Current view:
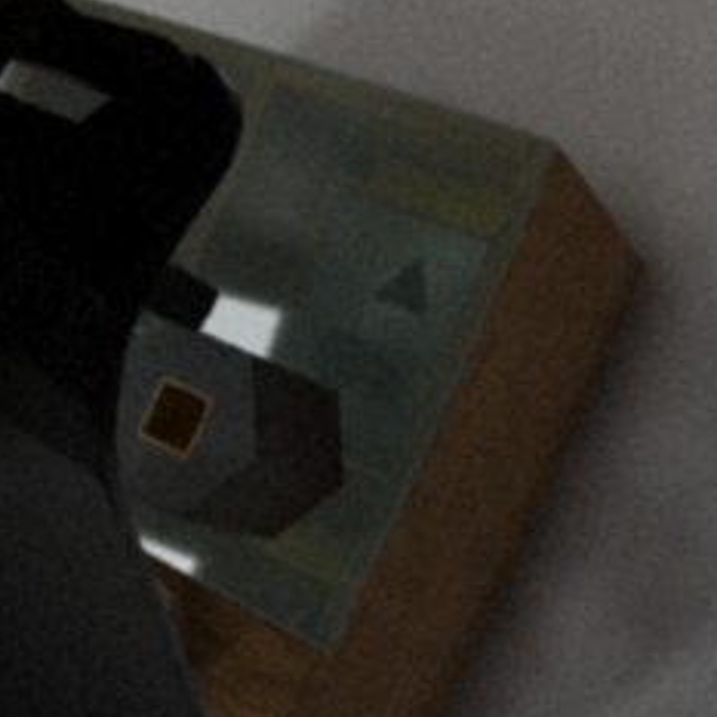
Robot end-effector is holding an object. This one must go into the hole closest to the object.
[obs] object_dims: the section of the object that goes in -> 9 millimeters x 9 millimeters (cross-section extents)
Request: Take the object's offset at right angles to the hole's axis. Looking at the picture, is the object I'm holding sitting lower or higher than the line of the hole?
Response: higher
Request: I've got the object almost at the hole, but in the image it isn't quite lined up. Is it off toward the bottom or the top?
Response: top
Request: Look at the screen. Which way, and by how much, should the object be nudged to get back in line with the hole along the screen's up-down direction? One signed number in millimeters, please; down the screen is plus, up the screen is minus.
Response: +20.8 mm
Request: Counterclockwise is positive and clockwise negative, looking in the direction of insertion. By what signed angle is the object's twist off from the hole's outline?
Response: -6°
